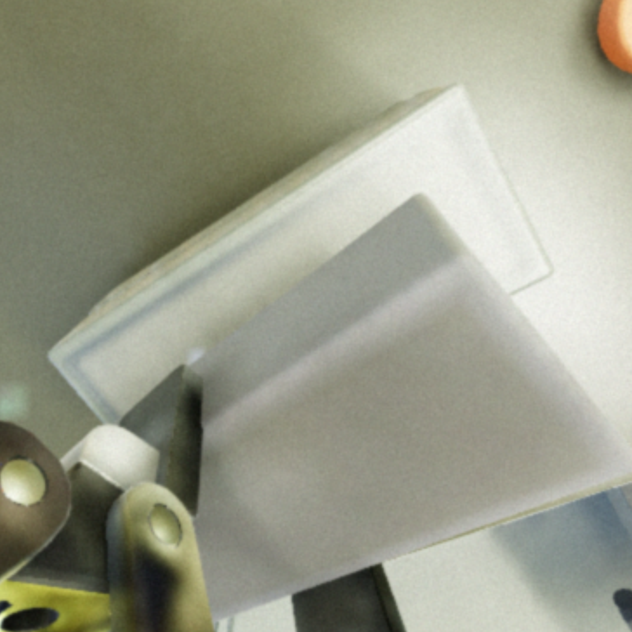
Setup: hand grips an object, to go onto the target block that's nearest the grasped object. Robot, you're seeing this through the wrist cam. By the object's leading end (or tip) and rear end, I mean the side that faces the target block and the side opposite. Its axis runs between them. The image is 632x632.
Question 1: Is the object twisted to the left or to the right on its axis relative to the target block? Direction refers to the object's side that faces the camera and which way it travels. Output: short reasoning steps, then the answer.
Across its leading end, its midline runs from (188, 363) to (322, 477)
Matched to the target block, that would run from (201, 355) to (310, 482)
So it's rolled about 9° to the left
Answer: left
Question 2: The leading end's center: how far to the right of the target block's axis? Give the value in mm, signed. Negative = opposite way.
-0.1
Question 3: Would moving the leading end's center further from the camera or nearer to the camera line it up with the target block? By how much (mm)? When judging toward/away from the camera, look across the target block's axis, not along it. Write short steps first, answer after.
Leading end at (259, 423), target block at (271, 320)
Gap along the axis ≈ 11.1 mm
Pushed straight on, it lands at (262, 400)
Its miss has a component of 80.7 px further from the camera
Scale that way ≈ 3.27 px/mm
Offset = 80.7 / 3.27 = 24.7 mm
Answer: nearer, 24.7 mm
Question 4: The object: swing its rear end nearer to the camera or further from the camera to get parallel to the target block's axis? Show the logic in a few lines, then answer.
If it were straight, the object would be seen about 35° from end-on
It's seen about 45° from end-on
Its rear end leans 45 - 35 = 10° further from the camera, so its leading end points nearer to the camera
Answer: nearer
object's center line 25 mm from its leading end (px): (251, 508)
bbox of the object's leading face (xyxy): [52, 186, 561, 550]
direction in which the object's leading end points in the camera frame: [0.15, -0.51, 0.85]
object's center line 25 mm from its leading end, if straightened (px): (252, 493)
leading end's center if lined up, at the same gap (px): (269, 337)
